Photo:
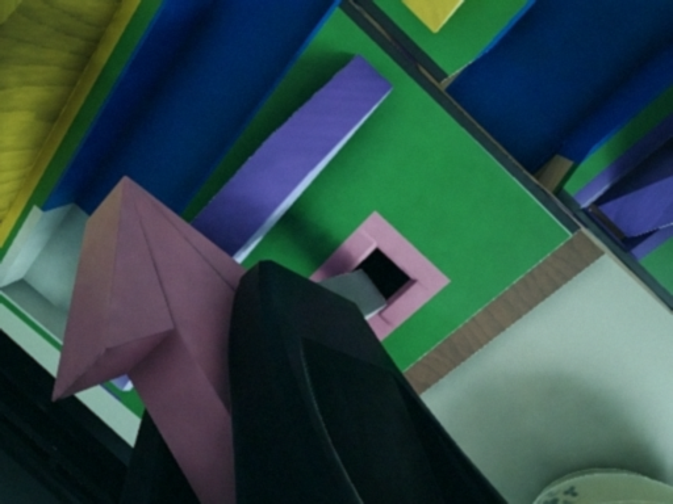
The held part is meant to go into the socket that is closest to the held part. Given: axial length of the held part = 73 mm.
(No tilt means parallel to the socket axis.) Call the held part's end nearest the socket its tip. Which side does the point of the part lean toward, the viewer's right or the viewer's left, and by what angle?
The viewer's right, 15.5°
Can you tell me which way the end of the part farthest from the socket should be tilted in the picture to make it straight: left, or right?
Right
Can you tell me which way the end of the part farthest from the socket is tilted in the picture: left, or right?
Left
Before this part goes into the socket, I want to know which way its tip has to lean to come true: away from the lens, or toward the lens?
Toward the lens
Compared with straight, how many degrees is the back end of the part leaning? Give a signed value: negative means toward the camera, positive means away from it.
-11.0°
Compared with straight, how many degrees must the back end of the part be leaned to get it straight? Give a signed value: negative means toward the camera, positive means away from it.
+11.0°
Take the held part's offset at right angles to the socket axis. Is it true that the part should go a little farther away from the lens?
No
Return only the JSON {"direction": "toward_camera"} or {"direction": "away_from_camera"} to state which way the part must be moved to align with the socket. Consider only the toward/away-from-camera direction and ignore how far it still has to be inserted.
{"direction": "toward_camera"}
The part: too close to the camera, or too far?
Too far
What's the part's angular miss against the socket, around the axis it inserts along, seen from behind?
5.0 degrees clockwise
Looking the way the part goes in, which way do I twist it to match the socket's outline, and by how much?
Counterclockwise, 5.0°
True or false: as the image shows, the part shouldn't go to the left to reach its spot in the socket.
True
